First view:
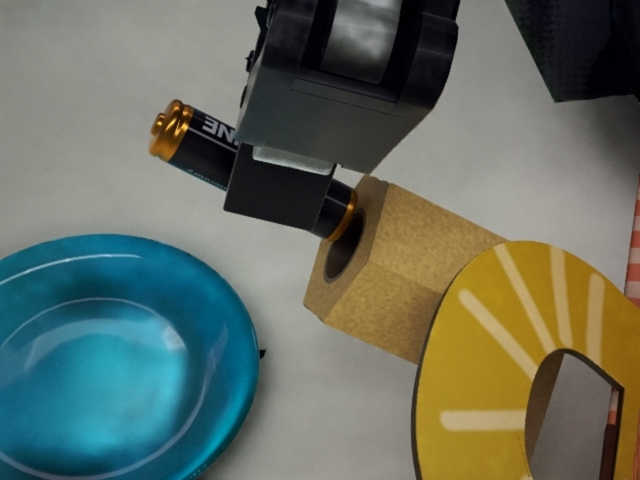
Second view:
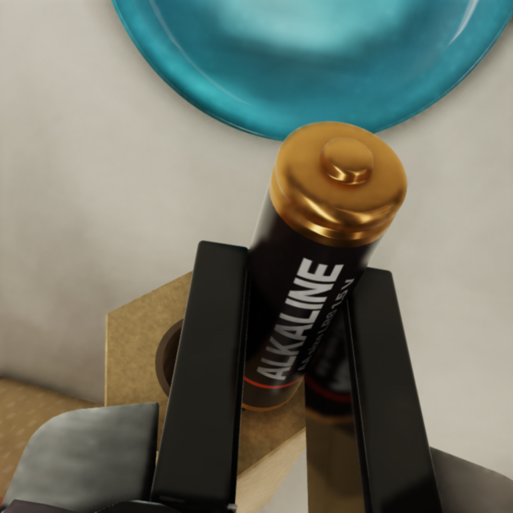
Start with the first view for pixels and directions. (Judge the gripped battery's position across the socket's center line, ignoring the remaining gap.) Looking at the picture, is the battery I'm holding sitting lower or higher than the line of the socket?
higher
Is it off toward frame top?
Yes
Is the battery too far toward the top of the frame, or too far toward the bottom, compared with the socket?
Too far toward the top
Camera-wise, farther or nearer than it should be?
Farther
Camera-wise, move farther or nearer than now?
Nearer
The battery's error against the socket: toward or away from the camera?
Away
